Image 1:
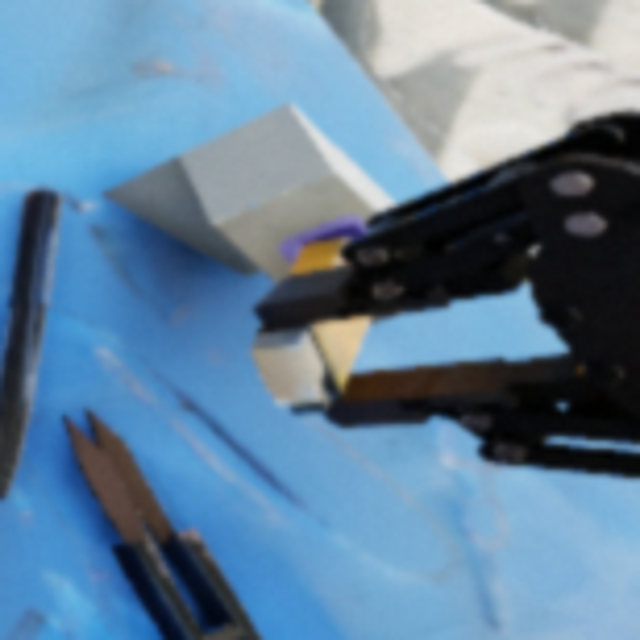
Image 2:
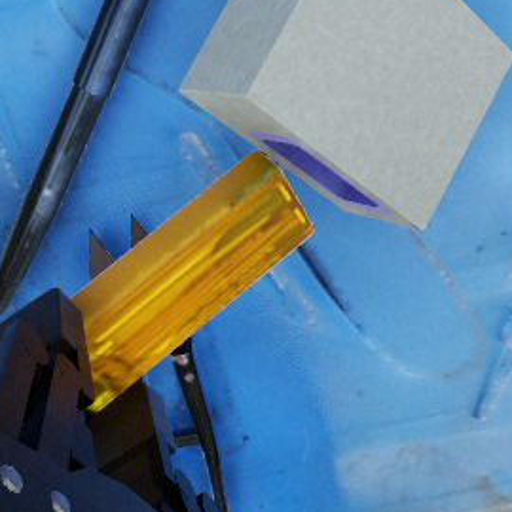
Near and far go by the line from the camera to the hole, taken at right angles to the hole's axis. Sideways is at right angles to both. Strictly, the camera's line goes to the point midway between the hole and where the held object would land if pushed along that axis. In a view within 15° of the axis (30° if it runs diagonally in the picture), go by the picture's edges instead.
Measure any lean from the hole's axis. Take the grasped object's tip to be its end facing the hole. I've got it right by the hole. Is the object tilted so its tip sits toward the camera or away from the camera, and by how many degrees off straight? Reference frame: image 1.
Tip away from the camera, 17°
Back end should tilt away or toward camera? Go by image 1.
away
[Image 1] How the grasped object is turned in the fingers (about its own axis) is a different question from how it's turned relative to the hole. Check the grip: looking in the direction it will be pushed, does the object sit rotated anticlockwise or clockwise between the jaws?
It sits rotated clockwise between the jaws.
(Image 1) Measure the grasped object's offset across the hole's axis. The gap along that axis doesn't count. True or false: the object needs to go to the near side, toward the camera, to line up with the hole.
False
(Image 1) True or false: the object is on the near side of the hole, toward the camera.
True
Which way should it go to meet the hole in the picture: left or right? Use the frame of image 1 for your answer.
Right
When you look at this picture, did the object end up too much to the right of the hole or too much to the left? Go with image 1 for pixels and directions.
left
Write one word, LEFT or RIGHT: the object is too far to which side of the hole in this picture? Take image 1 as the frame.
LEFT
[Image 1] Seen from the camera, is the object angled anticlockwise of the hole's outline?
No
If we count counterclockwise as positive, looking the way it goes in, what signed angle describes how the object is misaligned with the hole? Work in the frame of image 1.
-13°
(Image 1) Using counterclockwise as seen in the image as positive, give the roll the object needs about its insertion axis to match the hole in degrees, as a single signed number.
13
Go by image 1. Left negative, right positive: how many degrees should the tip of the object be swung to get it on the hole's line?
-14°
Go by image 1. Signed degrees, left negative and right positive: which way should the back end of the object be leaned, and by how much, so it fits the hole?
+14°
